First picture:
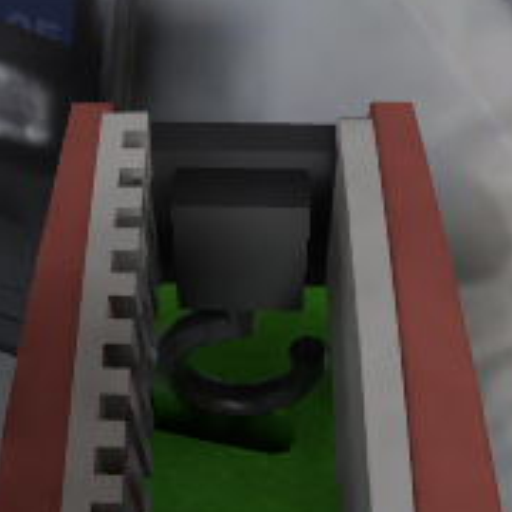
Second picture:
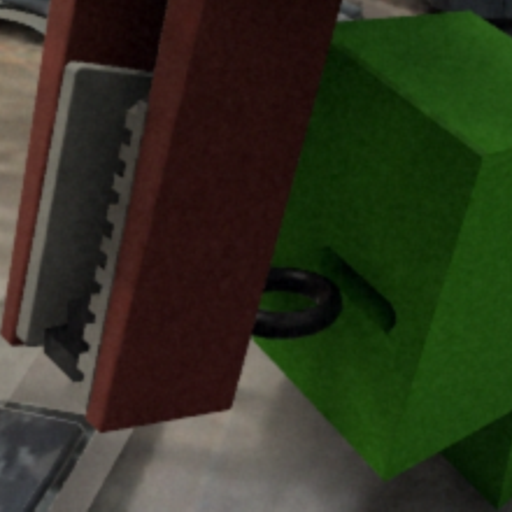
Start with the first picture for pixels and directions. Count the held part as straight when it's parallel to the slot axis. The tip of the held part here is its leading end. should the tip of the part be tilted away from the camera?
no
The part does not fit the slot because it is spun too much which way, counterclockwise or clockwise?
counterclockwise
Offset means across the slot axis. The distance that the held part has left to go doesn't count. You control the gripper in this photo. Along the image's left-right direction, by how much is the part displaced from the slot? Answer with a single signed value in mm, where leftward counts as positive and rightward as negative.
-3.2 mm
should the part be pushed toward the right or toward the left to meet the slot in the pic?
toward the left
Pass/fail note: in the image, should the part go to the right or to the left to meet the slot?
To the left
